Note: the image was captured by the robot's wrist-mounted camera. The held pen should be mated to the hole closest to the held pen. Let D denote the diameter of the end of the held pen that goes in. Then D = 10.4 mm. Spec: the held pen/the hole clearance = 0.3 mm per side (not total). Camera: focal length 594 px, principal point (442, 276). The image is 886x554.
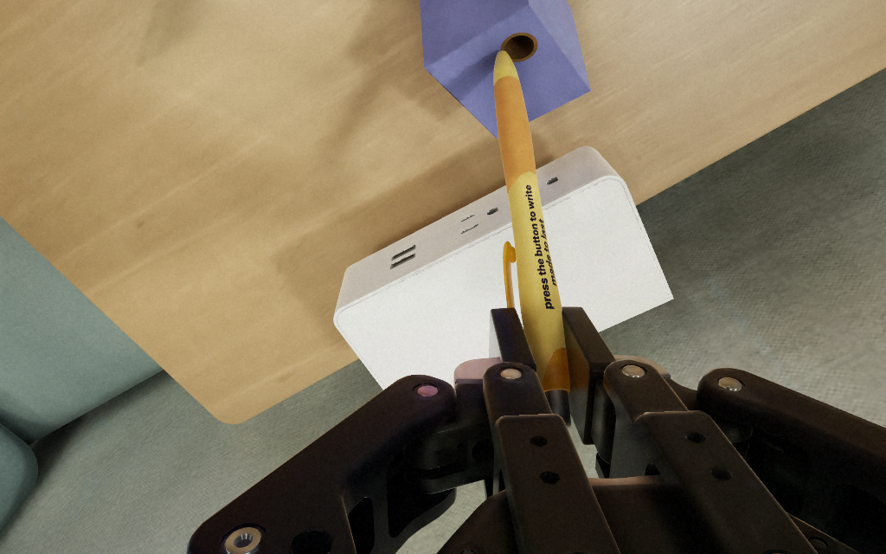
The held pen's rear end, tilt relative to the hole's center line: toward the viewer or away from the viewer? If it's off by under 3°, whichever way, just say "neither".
neither

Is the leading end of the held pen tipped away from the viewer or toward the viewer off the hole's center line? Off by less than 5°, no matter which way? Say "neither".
neither

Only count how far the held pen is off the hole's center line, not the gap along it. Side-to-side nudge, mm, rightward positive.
6.5 mm

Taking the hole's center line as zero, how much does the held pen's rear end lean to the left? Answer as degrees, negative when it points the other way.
+0.1
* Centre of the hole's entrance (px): (519, 47)
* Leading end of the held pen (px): (502, 54)
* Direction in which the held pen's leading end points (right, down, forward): [-0.06, -0.87, 0.48]
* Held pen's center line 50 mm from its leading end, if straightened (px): (518, 163)
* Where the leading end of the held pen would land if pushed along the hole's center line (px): (501, 50)
